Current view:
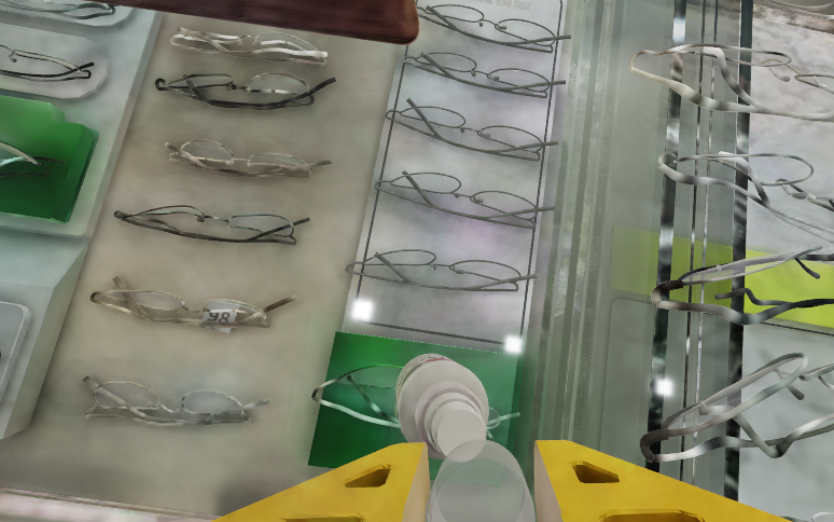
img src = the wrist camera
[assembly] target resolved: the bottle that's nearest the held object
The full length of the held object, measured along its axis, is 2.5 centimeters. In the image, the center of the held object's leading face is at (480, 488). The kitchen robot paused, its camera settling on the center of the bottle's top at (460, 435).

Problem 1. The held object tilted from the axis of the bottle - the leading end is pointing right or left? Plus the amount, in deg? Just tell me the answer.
8° right
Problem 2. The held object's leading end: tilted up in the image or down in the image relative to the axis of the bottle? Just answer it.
Down
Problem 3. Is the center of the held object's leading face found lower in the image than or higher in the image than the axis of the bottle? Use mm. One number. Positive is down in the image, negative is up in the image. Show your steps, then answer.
Leading end at (480, 488), bottle at (460, 435)
Gap along the axis ≈ 33.4 mm
Pushed straight on, it lands at (461, 451)
Its miss has a component of 16.6 px down in the image
Scale that way ≈ 4.54 px/mm
Offset = 16.6 / 4.54 = 3.7 mm
=> +3.7
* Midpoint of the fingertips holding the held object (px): (477, 468)
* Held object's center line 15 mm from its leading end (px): (480, 504)
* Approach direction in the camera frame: [-0.11, 0.26, 0.96]
